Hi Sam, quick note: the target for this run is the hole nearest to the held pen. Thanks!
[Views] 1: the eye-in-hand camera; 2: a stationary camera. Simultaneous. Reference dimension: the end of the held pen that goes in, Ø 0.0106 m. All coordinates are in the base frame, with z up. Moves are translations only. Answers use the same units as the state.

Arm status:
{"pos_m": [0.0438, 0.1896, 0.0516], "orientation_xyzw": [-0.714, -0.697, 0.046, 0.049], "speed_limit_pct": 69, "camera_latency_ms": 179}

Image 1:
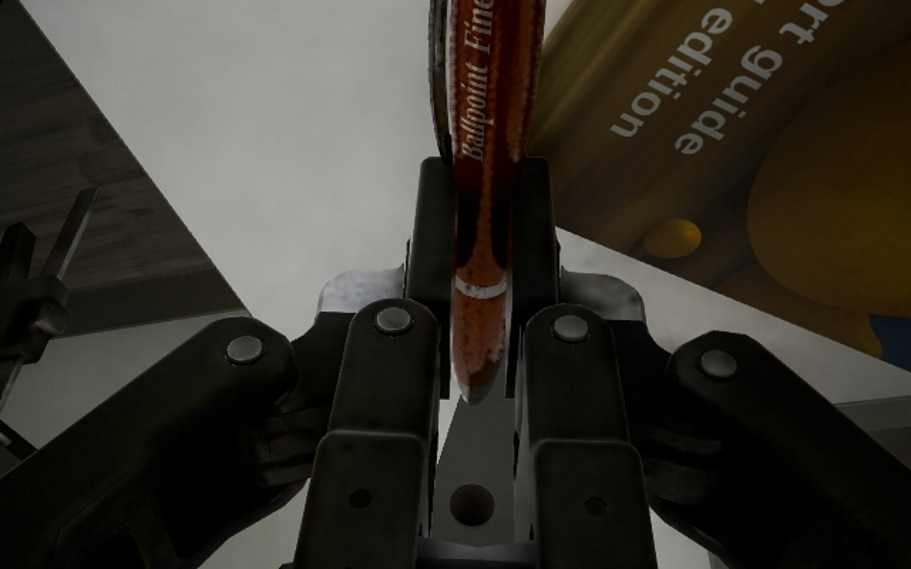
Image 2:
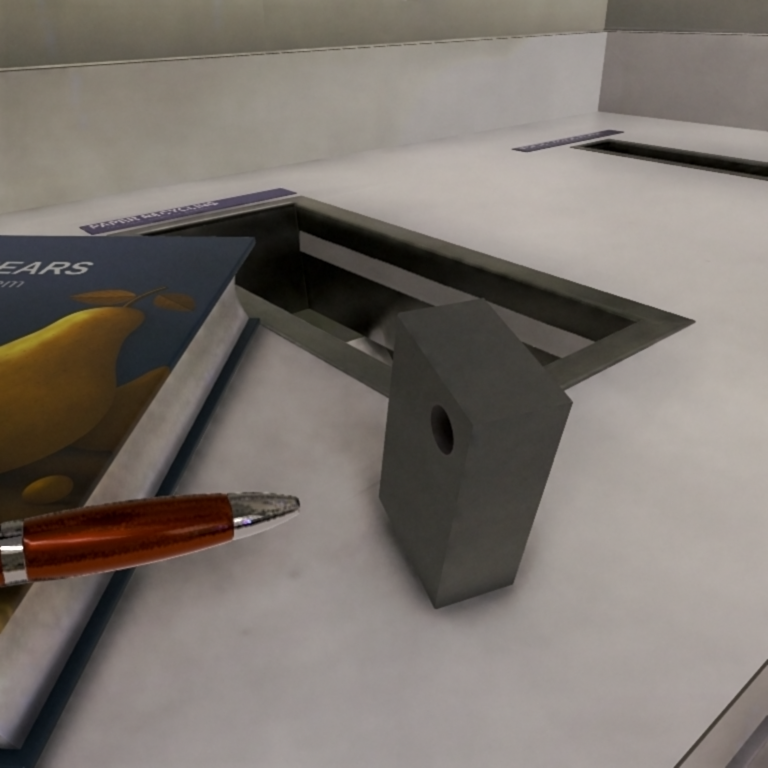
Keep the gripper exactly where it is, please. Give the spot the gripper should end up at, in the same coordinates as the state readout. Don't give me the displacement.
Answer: [0.0438, 0.1896, 0.0516]
